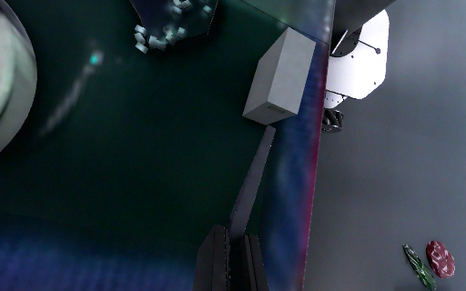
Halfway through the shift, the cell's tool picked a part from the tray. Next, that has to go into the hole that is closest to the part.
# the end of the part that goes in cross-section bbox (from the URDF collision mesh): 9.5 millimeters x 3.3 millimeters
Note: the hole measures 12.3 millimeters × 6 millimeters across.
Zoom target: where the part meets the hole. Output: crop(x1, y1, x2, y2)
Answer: crop(230, 80, 330, 180)
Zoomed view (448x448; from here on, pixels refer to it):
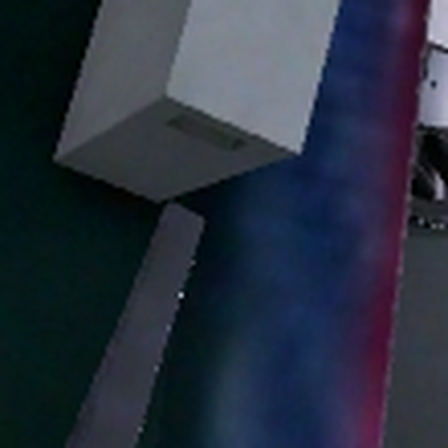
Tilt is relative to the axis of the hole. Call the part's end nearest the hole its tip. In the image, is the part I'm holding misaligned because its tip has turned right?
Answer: Yes
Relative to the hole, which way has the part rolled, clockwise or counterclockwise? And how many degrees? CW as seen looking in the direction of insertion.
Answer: Can't tell exactly from this view: probably between 23° clockwise and 8° counterclockwise. A closer look or another angle would help.
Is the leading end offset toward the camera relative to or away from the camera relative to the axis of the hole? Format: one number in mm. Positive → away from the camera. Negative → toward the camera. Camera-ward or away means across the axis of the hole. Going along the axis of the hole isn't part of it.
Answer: +3.4
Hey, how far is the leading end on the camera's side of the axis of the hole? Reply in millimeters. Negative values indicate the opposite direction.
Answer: -3.4
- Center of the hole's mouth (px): (206, 133)
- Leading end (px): (186, 211)
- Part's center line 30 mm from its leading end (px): (119, 392)
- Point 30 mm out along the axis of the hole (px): (154, 319)
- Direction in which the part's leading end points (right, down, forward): [0.36, -0.93, 0.11]
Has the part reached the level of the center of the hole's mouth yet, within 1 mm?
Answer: No
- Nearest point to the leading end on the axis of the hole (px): (186, 204)
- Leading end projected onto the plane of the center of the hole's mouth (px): (205, 142)
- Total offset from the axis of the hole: 3.4 mm
